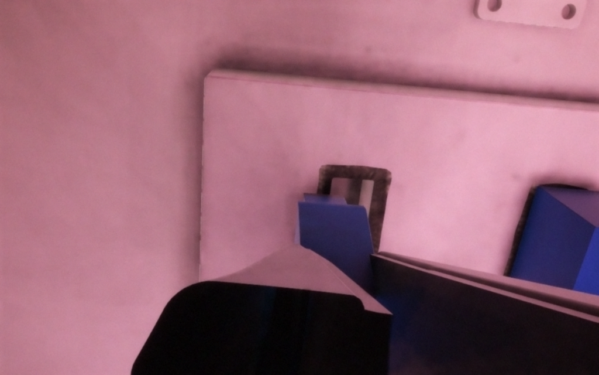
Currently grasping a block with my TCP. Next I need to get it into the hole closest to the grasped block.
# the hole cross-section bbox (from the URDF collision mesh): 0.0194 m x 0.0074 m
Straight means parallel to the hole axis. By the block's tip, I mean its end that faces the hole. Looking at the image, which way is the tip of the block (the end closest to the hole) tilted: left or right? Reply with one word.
left

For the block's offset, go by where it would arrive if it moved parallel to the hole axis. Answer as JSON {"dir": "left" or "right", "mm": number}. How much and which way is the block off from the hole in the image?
{"dir": "left", "mm": 5}

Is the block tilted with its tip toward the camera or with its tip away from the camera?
It's tilted 7° with its tip away from the camera.
